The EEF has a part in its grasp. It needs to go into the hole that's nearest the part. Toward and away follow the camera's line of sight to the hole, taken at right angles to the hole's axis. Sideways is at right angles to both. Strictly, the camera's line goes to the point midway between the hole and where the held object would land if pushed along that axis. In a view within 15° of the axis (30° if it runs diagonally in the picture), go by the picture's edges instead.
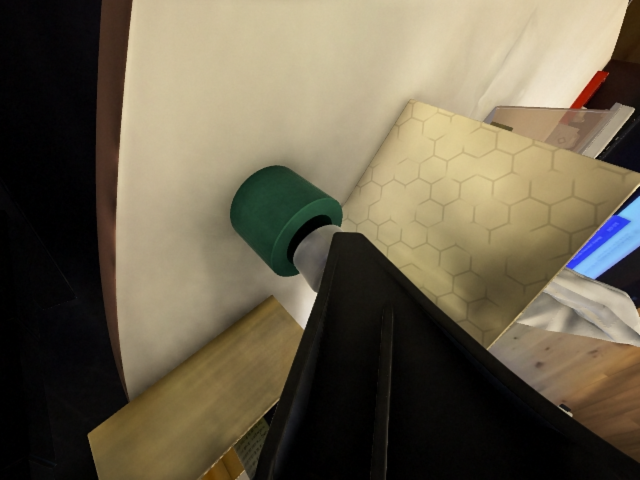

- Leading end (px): (318, 247)
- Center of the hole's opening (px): (310, 240)
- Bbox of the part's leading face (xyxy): [292, 224, 341, 269]
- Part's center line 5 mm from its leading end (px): (324, 254)
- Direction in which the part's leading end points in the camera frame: [-0.56, -0.63, 0.54]
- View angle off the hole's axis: 60°
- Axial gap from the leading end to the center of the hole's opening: 5 mm
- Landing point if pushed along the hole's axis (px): (311, 242)
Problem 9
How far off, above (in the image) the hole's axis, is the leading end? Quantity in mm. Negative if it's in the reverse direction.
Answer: 0
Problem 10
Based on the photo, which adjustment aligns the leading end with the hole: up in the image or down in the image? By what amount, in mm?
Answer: 0 mm
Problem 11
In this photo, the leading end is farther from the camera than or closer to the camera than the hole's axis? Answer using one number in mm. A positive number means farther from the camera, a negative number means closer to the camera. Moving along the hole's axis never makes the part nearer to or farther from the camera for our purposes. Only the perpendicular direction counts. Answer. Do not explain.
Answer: 2
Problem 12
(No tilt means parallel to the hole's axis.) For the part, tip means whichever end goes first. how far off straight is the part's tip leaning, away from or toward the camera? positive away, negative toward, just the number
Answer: +5°
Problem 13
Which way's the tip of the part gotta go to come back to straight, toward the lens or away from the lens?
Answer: Toward
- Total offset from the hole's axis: 2 mm
